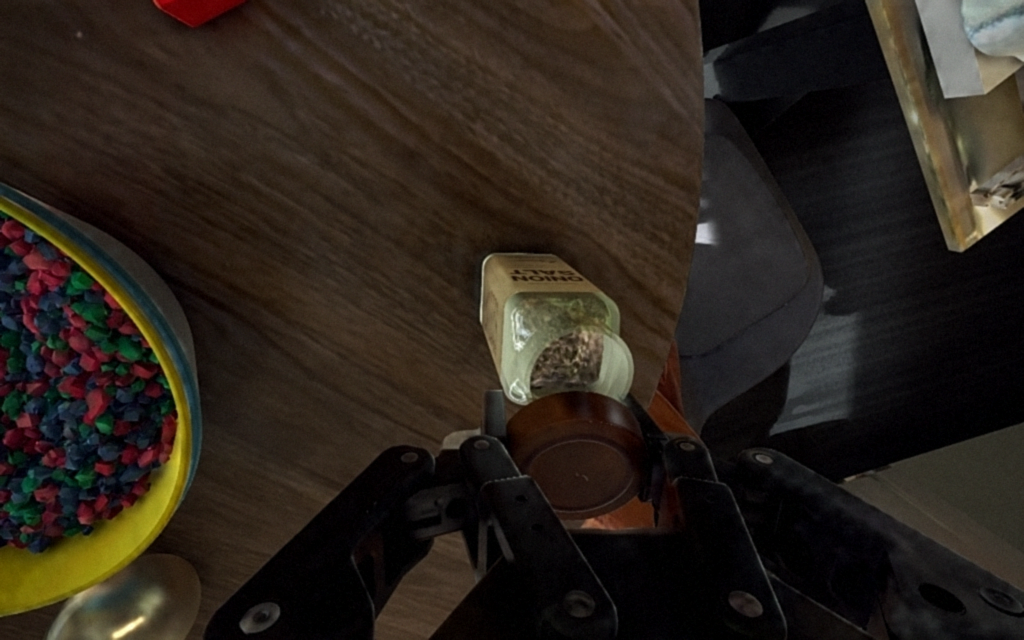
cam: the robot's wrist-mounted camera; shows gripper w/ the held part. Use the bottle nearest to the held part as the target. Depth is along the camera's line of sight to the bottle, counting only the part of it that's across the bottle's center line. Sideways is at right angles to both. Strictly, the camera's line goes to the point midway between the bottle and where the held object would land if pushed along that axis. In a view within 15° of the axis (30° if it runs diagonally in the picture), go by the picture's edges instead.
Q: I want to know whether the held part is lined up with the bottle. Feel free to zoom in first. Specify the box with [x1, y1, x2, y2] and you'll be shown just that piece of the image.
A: [460, 230, 750, 520]
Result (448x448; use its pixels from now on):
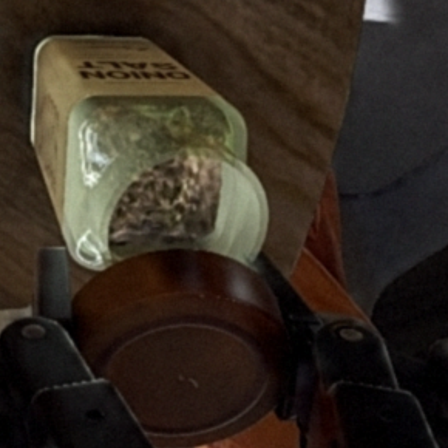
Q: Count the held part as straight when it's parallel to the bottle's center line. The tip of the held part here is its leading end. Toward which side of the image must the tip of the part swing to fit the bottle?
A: Left
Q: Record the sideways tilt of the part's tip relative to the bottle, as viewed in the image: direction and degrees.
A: Right, 12°
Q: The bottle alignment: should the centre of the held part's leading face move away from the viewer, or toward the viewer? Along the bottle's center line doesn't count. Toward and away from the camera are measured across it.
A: Toward
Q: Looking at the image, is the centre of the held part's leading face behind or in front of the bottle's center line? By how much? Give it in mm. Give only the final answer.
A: Behind, 10.5 mm
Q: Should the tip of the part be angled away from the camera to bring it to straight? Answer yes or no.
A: yes
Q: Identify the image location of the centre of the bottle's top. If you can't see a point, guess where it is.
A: (185, 230)
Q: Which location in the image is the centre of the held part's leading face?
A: (170, 331)
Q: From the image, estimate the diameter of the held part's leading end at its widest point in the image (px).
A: 218 px
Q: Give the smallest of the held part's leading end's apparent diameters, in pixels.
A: 153 px
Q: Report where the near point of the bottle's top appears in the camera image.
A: (146, 160)
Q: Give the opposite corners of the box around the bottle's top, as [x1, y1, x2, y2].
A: [100, 148, 269, 306]
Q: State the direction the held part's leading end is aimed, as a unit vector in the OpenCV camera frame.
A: [-0.04, -0.53, 0.85]
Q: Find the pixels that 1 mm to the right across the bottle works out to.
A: 4.6
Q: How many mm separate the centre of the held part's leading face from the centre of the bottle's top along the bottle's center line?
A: 13.7 mm
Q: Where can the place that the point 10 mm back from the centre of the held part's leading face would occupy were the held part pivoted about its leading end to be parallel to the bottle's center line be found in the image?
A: (186, 362)
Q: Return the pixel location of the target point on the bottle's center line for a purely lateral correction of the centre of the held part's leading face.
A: (207, 261)
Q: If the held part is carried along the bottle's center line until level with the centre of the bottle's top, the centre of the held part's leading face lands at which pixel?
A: (152, 295)
